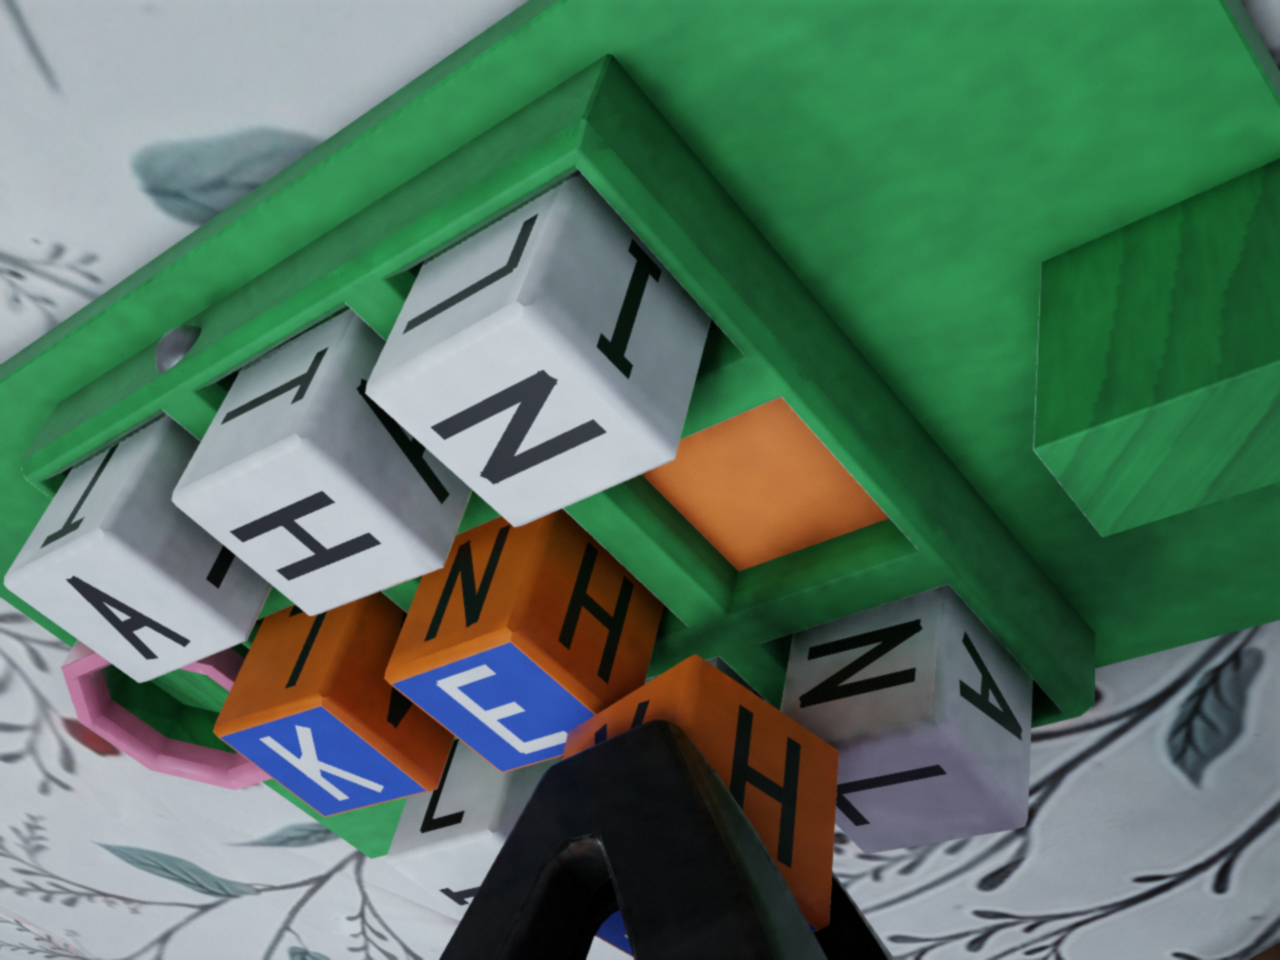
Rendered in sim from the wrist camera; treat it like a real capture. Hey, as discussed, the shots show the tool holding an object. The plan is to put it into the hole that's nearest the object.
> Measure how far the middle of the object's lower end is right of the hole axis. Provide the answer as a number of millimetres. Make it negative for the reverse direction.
-0.4
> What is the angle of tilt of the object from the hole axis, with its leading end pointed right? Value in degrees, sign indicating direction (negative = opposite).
-3.3
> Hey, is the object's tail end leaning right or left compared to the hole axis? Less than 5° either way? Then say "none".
none
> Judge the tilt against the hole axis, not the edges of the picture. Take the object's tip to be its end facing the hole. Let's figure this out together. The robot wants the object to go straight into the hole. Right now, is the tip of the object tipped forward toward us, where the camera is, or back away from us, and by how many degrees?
Back away from us, 3.6 degrees.
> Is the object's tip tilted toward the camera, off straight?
No.
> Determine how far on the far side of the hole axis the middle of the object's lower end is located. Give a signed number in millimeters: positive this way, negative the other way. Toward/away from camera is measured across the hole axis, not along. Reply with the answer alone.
+14.1
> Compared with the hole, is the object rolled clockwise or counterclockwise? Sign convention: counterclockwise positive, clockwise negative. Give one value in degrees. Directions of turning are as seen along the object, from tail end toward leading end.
+10.6
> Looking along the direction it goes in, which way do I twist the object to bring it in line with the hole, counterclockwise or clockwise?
Twist it 10.6° clockwise.
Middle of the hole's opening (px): [753, 515]
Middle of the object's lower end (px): [702, 737]
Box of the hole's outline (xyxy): [592, 399, 916, 613]
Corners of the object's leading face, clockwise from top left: [563, 727], [696, 645], [846, 747], [709, 818]
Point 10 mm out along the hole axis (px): [737, 592]
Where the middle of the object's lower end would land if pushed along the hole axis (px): [731, 599]
